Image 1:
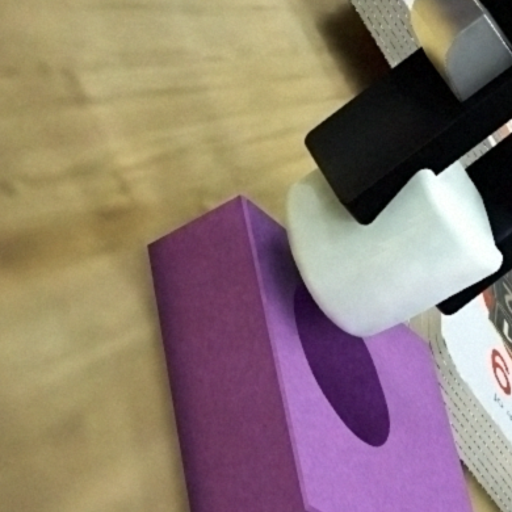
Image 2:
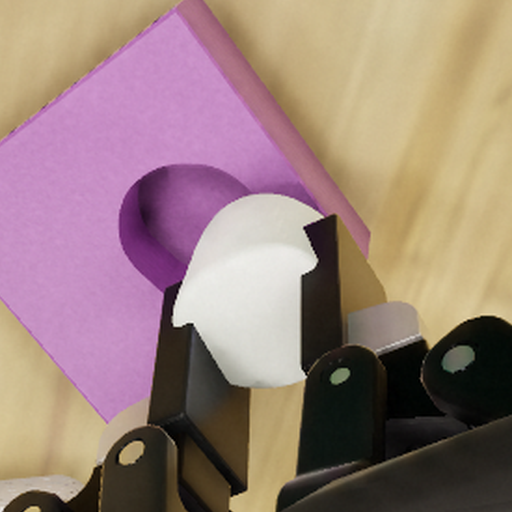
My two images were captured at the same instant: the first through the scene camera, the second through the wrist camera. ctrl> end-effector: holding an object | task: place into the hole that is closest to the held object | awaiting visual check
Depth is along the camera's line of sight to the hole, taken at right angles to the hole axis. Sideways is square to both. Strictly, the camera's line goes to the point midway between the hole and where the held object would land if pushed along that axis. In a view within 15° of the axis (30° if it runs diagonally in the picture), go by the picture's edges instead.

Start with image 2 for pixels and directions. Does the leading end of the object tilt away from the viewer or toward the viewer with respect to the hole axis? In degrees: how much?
1 degree toward
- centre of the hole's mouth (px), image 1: [341, 363]
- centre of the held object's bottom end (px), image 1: [320, 266]
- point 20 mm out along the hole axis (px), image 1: [437, 315]
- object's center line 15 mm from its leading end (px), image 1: [393, 229]
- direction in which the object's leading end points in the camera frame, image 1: [-0.87, 0.44, 0.24]
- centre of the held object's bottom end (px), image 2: [278, 256]
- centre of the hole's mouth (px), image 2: [196, 234]
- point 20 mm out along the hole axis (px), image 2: [176, 273]
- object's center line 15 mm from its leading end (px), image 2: [268, 287]
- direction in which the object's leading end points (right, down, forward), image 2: [0.14, -0.43, 0.89]
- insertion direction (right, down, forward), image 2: [0.13, -0.42, 0.90]
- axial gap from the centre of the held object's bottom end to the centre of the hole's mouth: 6 mm
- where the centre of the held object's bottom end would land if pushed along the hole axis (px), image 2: [281, 244]
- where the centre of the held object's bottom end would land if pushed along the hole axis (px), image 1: [291, 282]
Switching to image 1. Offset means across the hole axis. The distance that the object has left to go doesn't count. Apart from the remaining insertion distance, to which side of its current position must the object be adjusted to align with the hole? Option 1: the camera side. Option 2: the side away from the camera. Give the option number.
2
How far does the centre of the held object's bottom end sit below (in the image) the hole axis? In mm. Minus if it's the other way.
-17
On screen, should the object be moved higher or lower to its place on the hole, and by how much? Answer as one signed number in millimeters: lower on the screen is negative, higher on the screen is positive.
-17 mm
